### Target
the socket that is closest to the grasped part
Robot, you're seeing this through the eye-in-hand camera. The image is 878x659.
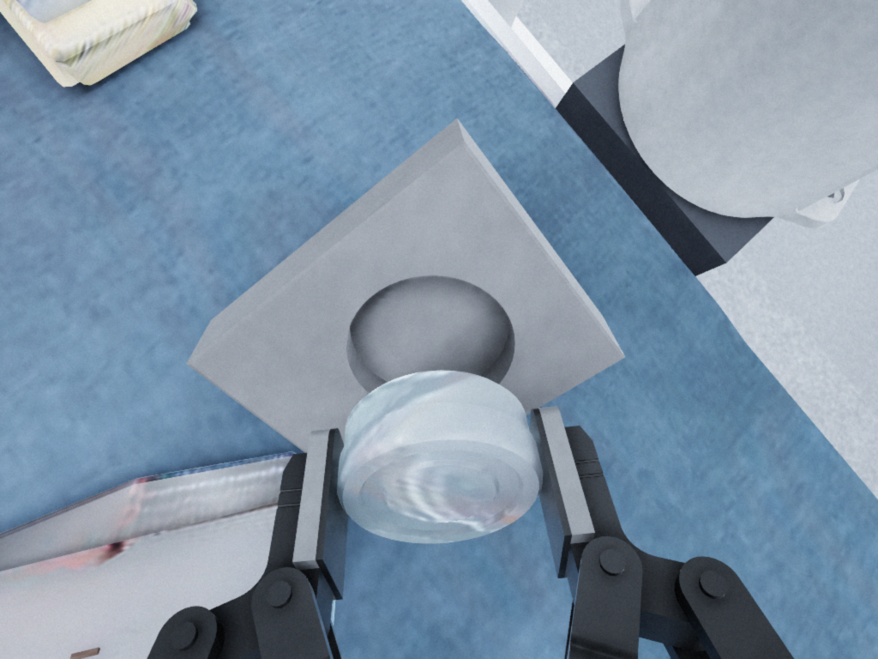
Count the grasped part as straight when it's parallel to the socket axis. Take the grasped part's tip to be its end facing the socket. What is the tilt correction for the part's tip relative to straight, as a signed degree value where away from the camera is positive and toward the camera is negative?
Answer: +10°

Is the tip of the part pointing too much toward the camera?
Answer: Yes
